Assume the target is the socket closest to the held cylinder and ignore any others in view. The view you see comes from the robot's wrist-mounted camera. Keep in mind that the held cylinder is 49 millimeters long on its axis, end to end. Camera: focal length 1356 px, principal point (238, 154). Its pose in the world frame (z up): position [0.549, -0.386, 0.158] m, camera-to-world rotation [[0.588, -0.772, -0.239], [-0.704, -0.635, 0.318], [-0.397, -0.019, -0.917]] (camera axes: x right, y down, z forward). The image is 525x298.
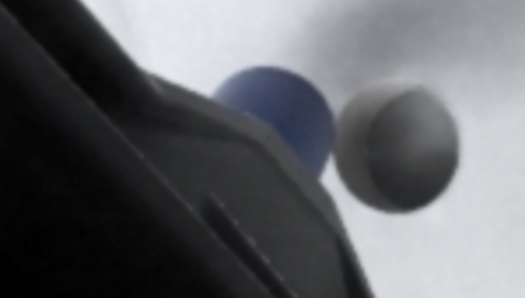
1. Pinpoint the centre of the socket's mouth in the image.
(394, 146)
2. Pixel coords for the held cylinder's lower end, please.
(269, 128)
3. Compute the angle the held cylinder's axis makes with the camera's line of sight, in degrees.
20
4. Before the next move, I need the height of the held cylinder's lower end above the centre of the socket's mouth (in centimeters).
1.5
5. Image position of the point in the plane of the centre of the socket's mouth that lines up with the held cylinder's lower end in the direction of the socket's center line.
(311, 132)
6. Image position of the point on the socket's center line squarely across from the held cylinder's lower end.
(358, 142)
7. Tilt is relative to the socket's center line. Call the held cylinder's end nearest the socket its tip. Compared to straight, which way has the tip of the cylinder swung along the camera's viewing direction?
Away from the camera
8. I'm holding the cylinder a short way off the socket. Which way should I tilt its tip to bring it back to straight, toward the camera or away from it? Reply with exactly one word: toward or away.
toward
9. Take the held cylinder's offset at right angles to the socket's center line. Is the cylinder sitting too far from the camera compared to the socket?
Yes
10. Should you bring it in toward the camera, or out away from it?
In toward the camera
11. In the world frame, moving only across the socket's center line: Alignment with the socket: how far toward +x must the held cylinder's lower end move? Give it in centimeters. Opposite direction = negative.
0.6
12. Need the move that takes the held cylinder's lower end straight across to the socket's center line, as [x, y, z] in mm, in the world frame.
[5.7, -9.7, 0.0]
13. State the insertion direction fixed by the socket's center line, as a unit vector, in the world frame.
[0.00, 0.00, -1.00]
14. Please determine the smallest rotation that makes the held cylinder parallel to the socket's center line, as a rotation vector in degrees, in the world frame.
[-20, 8, 0]
